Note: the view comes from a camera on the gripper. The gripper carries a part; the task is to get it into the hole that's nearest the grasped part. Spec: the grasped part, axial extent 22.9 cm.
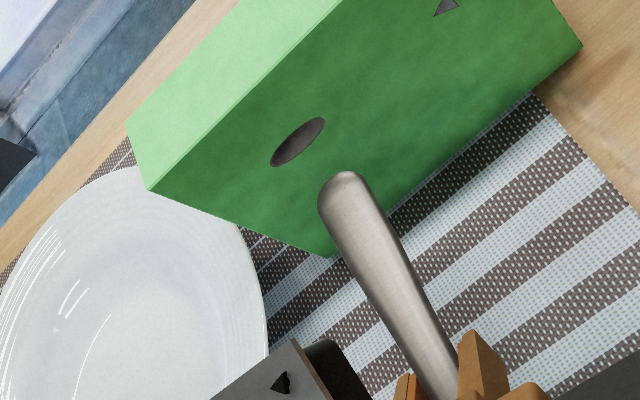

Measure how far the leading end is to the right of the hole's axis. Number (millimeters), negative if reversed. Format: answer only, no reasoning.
4.5
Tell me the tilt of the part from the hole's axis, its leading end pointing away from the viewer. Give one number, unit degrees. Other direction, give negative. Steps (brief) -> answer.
Leading end at x=331, y=178
50 mm back along its center line: x=404, y=310
If it were straight, that would be at x=399, y=303
The difference has a component of 10.5 px away from the viewer
At about 1.46 px/mm, that's 10.5 / 1.46 = 7.2 mm
Its tail end leans asin(7.2 / 50) = 8° that way, so its leading end points toward the viewer
Answer: -8
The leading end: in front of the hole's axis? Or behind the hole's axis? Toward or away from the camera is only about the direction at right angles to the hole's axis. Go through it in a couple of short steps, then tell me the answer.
Leading end at x=331, y=178, hole at x=296, y=142
Gap along the axis ≈ 16.8 mm
Pushed straight in, it lands at x=312, y=142
Its miss has a component of 7.2 px away from the viewer
Scale that way ≈ 1.9 px/mm
Offset = 7.2 / 1.9 = 3.8 mm
Answer: Behind
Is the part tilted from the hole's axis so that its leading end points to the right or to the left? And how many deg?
0 degrees
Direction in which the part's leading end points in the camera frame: [-0.42, -0.79, 0.45]
